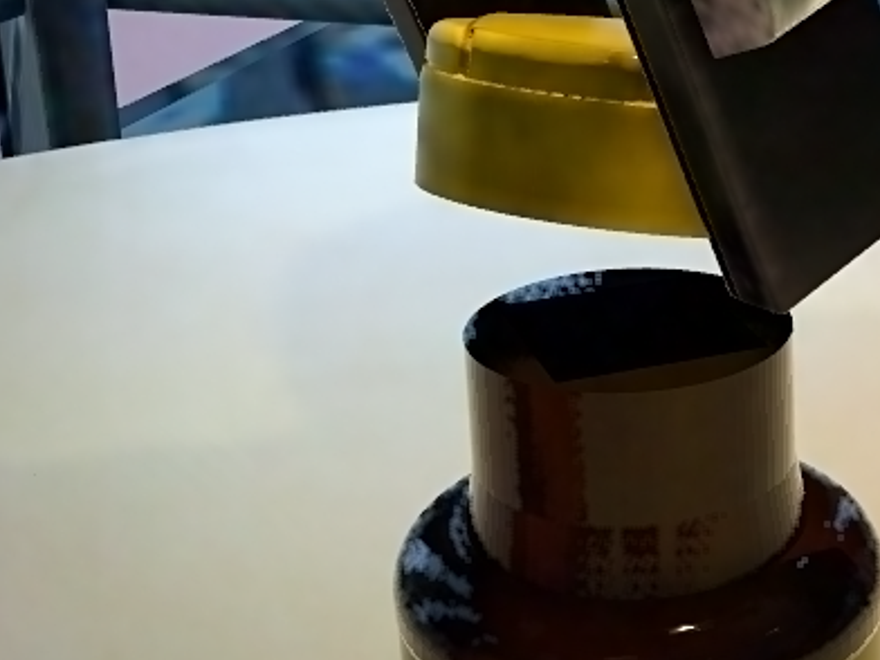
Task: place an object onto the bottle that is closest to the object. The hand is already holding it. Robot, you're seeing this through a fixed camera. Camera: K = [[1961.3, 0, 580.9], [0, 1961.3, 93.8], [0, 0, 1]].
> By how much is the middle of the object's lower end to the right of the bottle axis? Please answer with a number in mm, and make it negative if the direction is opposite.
-1
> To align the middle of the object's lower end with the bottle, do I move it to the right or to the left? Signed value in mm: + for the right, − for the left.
1
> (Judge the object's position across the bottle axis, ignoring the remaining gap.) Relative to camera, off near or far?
Far
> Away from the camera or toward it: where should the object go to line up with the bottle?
Toward it
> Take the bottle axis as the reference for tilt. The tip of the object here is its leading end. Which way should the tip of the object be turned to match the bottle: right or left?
Right
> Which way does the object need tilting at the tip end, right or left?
Right
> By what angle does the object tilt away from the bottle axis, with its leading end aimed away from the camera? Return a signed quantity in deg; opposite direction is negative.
-10
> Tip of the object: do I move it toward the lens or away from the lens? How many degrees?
Away from the lens, 10°
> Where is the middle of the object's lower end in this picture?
(615, 200)
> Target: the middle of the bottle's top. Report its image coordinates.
(627, 325)
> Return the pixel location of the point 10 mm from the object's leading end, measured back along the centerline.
(626, 99)
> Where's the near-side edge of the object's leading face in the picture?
(622, 232)
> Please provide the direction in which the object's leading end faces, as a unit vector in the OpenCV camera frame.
[-0.11, 0.99, 0.08]
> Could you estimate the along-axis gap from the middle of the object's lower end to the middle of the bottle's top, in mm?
12
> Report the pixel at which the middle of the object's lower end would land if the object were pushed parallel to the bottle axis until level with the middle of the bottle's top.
(620, 313)
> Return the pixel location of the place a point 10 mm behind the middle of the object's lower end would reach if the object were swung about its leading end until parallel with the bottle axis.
(610, 101)
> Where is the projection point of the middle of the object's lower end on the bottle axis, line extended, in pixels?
(622, 211)
